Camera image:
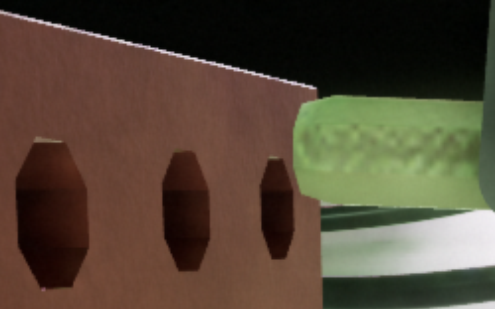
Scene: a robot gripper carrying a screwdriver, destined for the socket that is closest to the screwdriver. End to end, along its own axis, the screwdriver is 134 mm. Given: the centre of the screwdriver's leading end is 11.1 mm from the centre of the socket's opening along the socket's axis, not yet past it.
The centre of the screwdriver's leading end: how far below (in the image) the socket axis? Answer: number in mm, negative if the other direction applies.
-6.5

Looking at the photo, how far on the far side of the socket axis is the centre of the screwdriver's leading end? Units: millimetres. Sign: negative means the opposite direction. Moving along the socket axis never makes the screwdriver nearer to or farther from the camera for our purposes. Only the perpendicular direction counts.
7.6

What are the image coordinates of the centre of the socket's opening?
(187, 210)

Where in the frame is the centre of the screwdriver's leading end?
(307, 150)

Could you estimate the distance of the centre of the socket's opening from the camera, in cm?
16.0 cm

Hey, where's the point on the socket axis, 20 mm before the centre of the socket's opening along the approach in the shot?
(368, 209)

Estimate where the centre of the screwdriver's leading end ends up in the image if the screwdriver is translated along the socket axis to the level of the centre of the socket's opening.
(211, 151)

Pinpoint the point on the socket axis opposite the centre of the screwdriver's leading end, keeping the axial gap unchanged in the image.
(286, 210)
